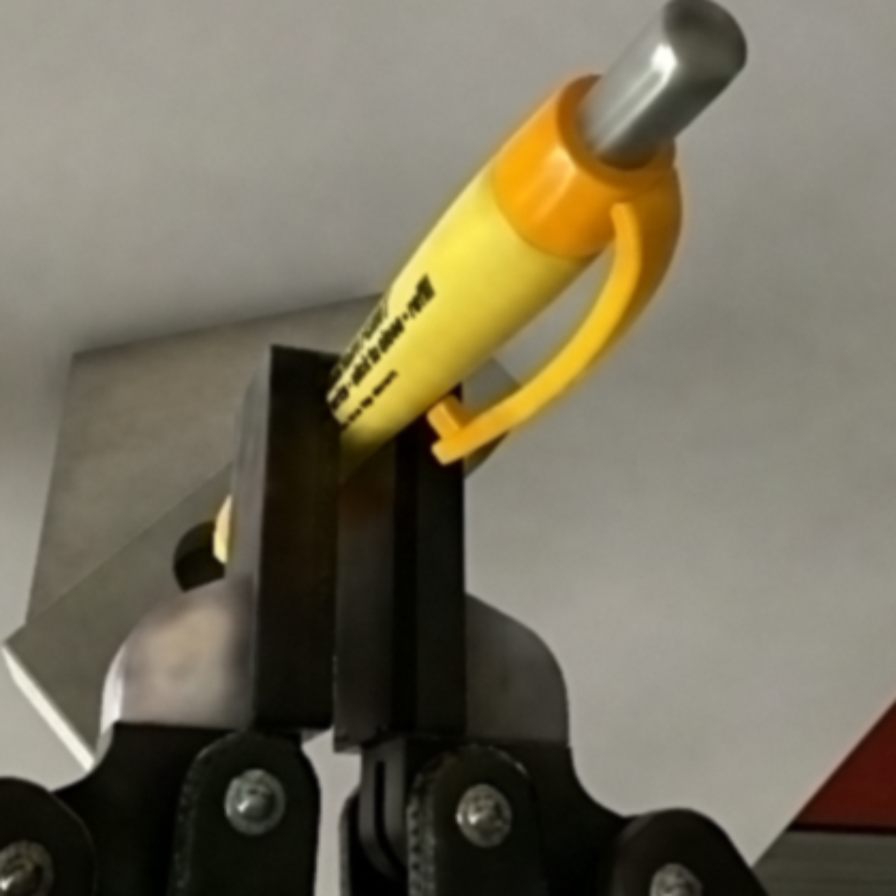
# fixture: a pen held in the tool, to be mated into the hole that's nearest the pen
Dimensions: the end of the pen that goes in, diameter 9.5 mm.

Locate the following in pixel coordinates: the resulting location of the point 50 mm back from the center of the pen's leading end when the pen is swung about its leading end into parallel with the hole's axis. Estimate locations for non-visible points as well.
(264, 440)

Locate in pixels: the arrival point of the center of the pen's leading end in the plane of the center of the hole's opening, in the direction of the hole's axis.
(217, 580)

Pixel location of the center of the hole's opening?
(217, 563)

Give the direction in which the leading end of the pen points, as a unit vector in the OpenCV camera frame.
[-0.29, 0.36, 0.89]

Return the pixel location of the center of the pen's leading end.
(227, 550)

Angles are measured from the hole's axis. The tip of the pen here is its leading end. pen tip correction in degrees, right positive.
6

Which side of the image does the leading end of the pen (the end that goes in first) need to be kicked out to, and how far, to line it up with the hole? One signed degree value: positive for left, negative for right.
-6°

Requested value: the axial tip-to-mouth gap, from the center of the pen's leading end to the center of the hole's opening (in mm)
19 mm

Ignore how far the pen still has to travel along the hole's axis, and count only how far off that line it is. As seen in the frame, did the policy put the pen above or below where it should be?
Below

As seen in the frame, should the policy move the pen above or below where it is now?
Above

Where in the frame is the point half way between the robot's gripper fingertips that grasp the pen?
(342, 391)

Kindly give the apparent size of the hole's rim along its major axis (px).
89 px

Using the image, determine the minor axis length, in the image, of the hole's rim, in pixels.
86 px

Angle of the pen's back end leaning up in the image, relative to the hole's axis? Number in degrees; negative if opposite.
-3

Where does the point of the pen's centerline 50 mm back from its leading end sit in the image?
(308, 463)
